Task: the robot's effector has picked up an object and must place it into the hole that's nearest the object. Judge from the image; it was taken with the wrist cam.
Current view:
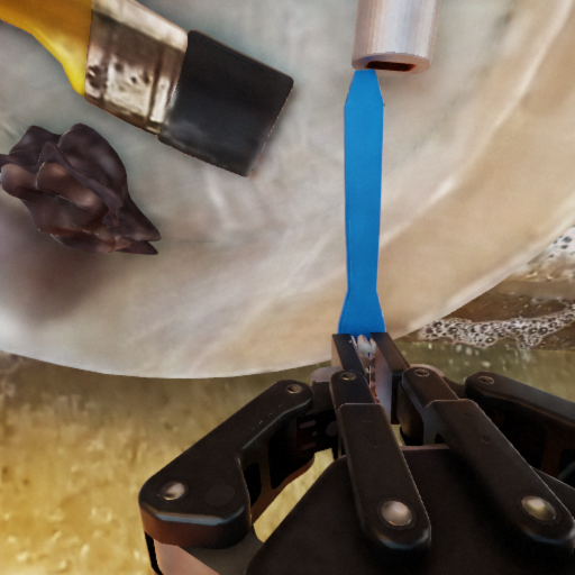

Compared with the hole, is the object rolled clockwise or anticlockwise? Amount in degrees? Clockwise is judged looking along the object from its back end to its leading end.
Anticlockwise, 7°

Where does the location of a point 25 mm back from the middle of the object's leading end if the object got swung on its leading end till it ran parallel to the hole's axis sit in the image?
x=356, y=139

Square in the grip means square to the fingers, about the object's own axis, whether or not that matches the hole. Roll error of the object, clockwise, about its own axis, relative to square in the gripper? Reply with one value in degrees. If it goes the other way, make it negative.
-7

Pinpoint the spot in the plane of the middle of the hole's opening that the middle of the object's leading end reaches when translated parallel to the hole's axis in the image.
x=364, y=65

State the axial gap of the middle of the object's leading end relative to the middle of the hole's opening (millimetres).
2.1 mm

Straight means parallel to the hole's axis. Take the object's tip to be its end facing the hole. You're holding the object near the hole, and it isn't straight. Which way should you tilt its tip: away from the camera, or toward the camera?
toward

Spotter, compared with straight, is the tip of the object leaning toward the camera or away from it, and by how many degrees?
Away from the camera, 3°

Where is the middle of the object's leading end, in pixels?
x=363, y=71

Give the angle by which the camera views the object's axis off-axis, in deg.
73°

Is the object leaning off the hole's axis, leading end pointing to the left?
Yes

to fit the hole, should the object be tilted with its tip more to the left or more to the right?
right

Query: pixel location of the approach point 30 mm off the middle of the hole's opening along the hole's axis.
x=379, y=147

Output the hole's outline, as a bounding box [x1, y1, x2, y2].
[364, 60, 416, 71]

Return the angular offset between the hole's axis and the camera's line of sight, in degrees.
76°

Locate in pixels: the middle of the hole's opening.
x=390, y=66
